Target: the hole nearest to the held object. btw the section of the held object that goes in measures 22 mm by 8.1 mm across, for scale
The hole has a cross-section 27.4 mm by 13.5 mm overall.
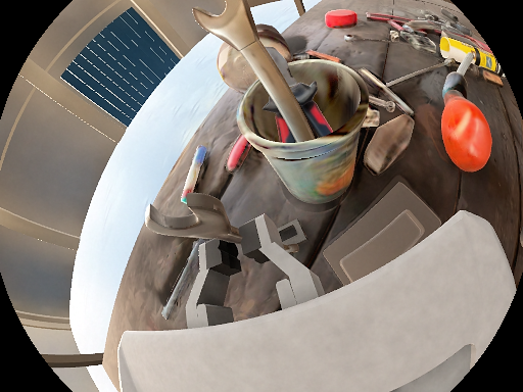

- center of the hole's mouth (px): (285, 234)
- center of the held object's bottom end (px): (291, 250)
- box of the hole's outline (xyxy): [273, 224, 297, 244]
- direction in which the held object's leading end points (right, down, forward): [0.38, 0.33, 0.87]
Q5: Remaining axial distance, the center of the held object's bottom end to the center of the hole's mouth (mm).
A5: Hard to tell from this far: probably 0 to 6 mm. A closer look would settle it.
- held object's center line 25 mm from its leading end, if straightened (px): (285, 248)
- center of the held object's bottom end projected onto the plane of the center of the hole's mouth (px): (291, 250)
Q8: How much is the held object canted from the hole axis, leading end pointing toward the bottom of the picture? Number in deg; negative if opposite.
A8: -1
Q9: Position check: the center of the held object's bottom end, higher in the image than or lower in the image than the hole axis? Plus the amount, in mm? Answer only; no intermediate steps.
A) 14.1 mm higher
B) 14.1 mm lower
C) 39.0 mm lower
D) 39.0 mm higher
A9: B
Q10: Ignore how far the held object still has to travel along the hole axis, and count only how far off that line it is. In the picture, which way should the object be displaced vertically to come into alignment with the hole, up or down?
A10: Up
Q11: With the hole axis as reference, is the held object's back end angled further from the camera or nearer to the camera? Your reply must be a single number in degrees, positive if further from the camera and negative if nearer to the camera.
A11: 0
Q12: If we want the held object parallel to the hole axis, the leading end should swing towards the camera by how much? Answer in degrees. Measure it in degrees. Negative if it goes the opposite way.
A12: 0
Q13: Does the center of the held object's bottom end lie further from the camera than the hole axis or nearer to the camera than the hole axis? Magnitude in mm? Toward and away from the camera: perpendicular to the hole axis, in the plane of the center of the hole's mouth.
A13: 15.2 mm nearer
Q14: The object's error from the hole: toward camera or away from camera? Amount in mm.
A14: Toward camera, 15.2 mm.
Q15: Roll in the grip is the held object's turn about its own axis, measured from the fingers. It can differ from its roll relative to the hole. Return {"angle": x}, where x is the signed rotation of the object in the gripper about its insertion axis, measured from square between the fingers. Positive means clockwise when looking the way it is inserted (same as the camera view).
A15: {"angle": 9}
